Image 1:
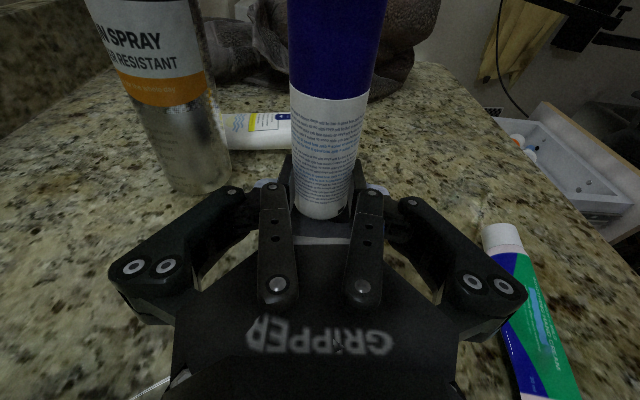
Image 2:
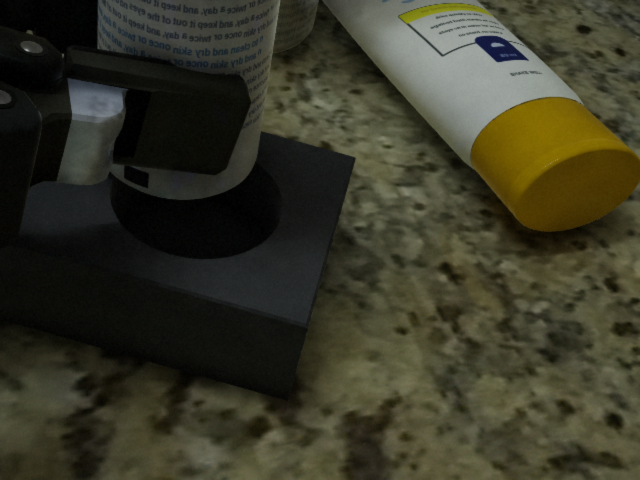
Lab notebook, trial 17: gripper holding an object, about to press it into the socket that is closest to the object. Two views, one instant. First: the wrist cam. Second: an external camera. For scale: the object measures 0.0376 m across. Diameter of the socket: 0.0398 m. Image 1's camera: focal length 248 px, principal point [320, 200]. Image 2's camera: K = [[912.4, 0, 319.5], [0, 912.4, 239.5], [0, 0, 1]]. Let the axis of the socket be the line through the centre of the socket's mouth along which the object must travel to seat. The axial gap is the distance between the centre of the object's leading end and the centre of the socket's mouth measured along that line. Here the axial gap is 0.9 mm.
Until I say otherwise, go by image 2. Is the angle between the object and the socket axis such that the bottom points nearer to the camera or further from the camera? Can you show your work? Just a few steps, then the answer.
If it were straight, the object would be seen about 50° from end-on
It's seen about 53° from end-on
Its back end leans 53 - 50 = 3° further from the camera, so its bottom points nearer to the camera
Final answer: Nearer
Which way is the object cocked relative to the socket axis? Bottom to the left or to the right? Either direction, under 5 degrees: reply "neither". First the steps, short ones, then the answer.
Bottom at [177, 156]
30 mm back along its center line: [186, 47]
If it were straight, that would be at [187, 51]
The difference has a component of 2.4 px to the left
At about 4.66 px/mm, that's 2.4 / 4.66 = 0.5 mm
Its back end leans asin(0.5 / 30) = 1° that way, so its bottom points to the right
Final answer: neither
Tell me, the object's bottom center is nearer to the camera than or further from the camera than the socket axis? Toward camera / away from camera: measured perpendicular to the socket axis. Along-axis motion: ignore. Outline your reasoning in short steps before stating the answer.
Image 2: bottom at [177, 156], socket at [198, 196]
Image 1: bottom at [320, 201], socket at [338, 201]
Let g be the gap along the axis, d the offset away from image 2's camera, and s the offset to the right in image 2
s ≈ -5.8 mm
In image 2 it looks 8.9 mm out along the axis: 0.74 g + 0.68 d + 0.01 s = 8.9
In image 1 it looks -12.7 mm across the axis (right is positive): -1.0 d + 0.07 s = -12.7
Solving: g = 0.8 mm, d = 12.3 mm
Final answer: Further
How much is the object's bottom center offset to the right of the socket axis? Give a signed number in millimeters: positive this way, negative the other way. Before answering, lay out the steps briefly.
Bottom at [177, 156], socket at [198, 196]
Gap along the axis ≈ 0.9 mm
Pushed straight in, it lands at [177, 159]
Its miss has a component of 24.6 px to the left
Scale that way ≈ 4.28 px/mm
Offset = 24.6 / 4.28 = 5.7 mm
Final answer: -5.7
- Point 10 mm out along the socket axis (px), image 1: [340, 191]
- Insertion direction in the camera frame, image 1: [-0.11, 0.67, 0.73]
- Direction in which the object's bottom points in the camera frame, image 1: [-0.06, 0.67, 0.74]
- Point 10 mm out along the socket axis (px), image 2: [202, 163]
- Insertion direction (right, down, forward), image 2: [-0.18, 0.70, 0.69]
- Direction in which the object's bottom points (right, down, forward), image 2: [-0.16, 0.74, 0.66]
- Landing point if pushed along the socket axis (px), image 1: [319, 202]
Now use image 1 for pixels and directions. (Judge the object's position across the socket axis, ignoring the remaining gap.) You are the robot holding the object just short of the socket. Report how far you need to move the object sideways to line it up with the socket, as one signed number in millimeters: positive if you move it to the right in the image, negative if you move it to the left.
+12.9 mm
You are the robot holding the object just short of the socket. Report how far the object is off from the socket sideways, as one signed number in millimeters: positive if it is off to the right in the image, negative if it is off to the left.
-12.9 mm
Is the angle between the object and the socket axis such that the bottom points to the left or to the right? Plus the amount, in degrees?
3 degrees right
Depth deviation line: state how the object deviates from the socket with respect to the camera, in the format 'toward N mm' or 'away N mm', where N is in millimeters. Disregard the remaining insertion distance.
toward 4.3 mm
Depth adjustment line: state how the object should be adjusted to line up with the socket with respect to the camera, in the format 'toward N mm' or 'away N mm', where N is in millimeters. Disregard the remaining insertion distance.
away 4.3 mm
